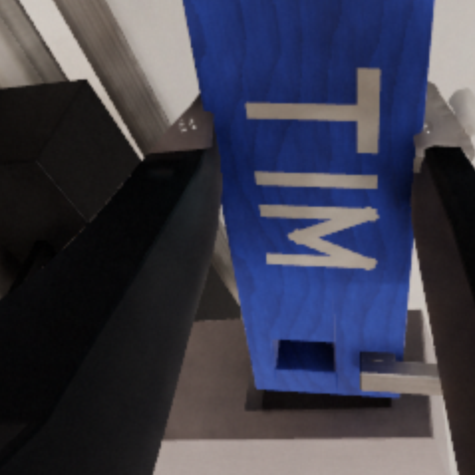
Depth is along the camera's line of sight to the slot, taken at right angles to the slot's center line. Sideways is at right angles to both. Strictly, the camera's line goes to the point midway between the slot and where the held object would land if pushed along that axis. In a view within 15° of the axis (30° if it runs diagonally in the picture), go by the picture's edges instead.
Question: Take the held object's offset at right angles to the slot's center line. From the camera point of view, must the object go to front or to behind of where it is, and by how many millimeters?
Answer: To behind, 4.7 mm
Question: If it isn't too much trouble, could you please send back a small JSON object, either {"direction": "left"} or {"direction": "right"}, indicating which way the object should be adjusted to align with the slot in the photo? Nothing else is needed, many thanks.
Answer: {"direction": "left"}
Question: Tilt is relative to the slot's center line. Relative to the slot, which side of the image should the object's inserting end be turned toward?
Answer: Right
